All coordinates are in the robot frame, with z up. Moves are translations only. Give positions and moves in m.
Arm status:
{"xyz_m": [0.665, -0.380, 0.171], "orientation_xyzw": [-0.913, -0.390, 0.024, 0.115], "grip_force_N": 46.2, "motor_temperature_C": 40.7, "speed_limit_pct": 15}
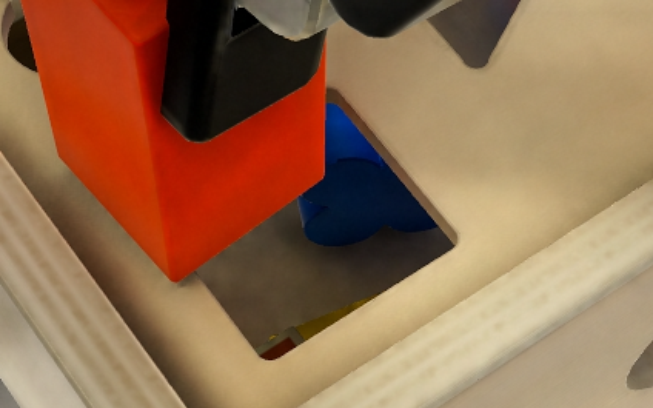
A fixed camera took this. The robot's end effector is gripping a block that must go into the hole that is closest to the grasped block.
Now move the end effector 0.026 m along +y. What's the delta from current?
[0.000, 0.026, 0.000]
